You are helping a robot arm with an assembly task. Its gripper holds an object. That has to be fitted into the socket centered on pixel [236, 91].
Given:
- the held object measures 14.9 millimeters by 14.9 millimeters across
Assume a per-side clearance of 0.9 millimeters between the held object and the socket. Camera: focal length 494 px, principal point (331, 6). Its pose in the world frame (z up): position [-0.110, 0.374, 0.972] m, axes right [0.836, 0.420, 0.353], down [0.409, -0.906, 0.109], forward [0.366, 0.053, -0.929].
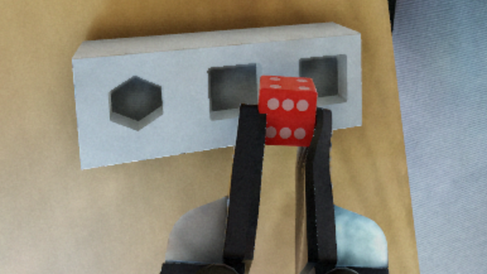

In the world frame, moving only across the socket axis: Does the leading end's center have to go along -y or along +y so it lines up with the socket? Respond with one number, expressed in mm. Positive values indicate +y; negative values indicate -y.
-5.4
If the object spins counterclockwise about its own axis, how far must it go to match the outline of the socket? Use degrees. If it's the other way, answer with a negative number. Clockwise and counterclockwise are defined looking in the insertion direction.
7
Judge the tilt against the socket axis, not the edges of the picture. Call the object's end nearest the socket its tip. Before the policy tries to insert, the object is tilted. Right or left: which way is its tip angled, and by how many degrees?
Right, 13 degrees
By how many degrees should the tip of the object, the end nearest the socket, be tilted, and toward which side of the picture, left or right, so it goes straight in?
13° to the left
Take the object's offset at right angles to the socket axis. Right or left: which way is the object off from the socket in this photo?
It's off to the right.
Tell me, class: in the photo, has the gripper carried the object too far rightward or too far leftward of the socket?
It has carried it too far rightward.
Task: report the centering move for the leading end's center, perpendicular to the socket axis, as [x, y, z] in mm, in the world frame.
[-9.6, -5.4, 0.0]
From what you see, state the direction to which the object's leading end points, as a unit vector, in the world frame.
[0.20, 0.10, -0.97]
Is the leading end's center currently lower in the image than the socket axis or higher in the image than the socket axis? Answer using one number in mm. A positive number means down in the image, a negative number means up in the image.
-0.5
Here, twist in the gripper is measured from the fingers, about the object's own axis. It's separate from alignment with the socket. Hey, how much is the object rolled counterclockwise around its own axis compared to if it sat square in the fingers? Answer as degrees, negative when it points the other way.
1
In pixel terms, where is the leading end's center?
(284, 101)
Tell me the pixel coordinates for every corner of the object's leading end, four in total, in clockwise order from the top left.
(260, 74), (312, 77), (307, 127), (256, 125)
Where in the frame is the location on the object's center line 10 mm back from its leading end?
(285, 112)
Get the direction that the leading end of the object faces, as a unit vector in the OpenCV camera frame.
[-0.13, -0.12, 0.98]
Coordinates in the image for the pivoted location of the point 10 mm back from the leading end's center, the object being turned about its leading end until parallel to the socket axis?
(294, 112)
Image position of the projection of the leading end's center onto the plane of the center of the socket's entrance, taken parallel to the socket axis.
(270, 86)
